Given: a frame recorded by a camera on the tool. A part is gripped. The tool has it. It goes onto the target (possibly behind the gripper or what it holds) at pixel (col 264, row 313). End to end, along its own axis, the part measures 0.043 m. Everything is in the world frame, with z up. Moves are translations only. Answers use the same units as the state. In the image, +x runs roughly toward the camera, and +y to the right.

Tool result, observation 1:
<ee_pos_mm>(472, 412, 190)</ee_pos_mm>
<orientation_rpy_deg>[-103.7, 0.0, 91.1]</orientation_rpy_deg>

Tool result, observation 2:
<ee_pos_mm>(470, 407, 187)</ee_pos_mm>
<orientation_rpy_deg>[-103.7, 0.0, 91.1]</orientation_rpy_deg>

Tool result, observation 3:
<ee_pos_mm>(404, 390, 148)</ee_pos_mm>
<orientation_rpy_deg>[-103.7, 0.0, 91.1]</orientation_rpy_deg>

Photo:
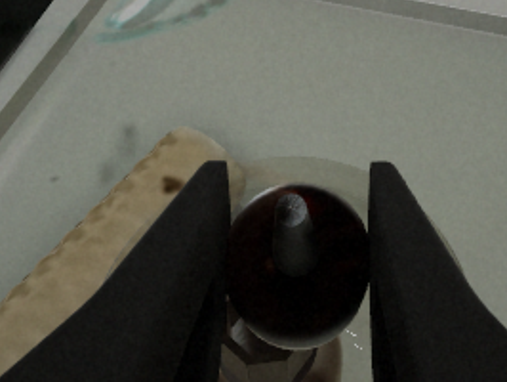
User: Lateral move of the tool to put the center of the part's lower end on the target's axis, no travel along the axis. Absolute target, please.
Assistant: (405, 384, 148)
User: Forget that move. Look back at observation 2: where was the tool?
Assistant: (470, 407, 187)
